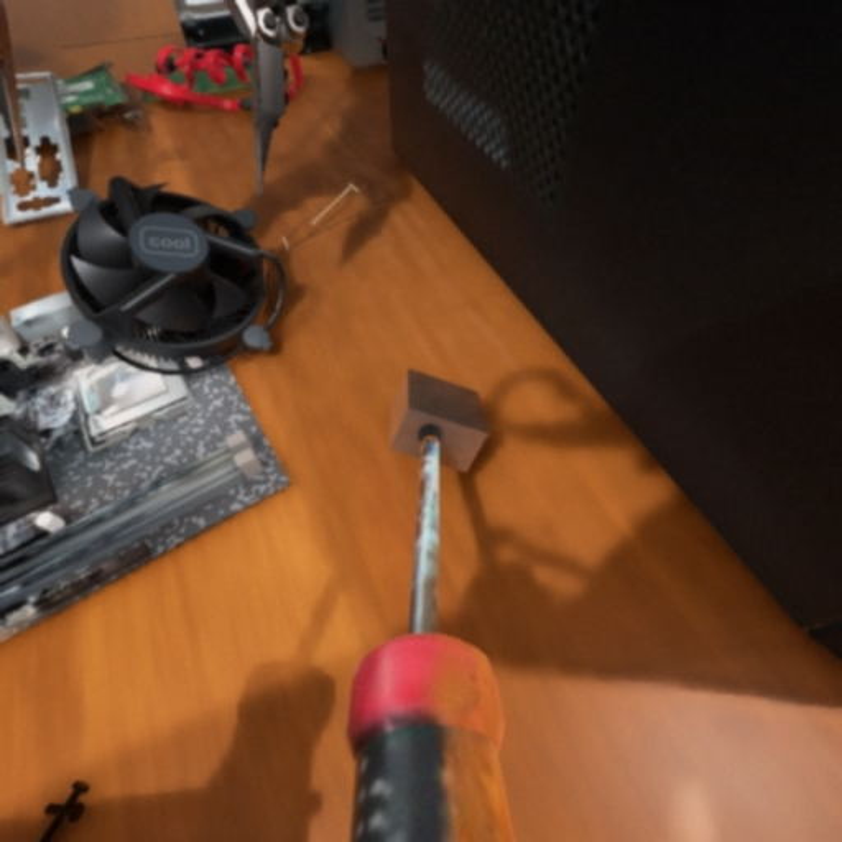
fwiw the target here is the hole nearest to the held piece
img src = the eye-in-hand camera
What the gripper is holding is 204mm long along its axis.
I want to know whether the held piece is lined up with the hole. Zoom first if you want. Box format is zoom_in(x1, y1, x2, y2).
zoom_in(350, 350, 520, 520)
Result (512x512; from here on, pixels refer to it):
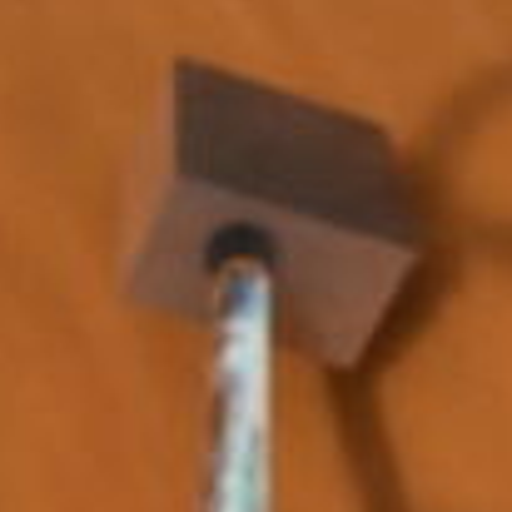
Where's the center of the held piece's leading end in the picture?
(242, 273)
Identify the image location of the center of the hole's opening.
(242, 255)
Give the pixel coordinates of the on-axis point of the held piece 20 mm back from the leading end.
(247, 363)
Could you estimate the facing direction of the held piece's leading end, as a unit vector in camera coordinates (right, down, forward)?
[-0.01, -0.49, 0.87]
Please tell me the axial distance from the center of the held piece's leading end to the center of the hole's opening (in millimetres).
3.6
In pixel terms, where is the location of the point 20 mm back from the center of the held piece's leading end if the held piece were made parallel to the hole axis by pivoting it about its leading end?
(250, 371)
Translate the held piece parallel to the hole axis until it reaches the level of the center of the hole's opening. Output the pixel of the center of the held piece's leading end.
(241, 257)
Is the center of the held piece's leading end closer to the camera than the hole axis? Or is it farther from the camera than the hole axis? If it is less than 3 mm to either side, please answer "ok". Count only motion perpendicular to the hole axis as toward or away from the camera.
ok
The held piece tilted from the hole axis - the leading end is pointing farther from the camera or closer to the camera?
farther
